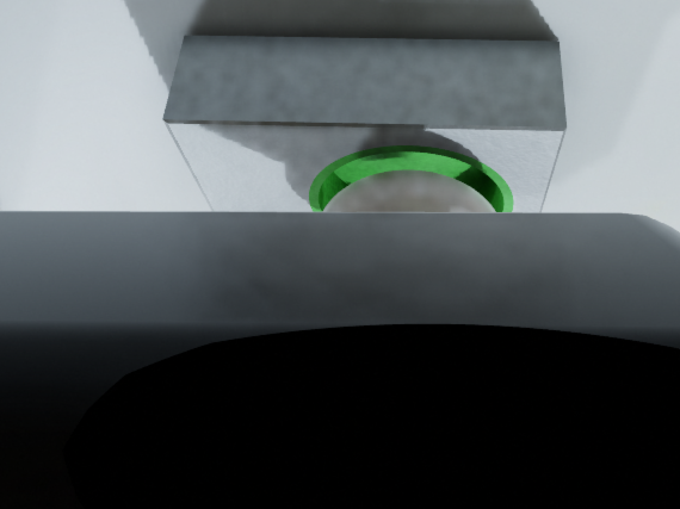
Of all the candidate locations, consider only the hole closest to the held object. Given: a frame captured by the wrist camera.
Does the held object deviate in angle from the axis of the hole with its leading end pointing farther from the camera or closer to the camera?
Farther
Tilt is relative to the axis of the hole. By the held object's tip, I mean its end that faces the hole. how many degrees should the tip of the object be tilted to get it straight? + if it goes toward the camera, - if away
+19°
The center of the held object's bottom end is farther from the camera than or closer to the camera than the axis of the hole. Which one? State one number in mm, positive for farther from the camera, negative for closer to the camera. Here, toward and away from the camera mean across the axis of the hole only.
-3
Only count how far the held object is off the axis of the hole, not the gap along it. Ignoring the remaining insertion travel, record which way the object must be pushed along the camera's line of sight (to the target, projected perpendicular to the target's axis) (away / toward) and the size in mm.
Away, 3 mm
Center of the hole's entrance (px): (411,206)
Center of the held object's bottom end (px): (410,244)
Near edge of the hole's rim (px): (413,151)
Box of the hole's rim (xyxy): [318, 151, 503, 249]
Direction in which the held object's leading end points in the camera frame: [0.03, -0.69, 0.72]
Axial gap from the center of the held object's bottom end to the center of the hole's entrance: 14 mm
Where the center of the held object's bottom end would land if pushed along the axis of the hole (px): (411,200)
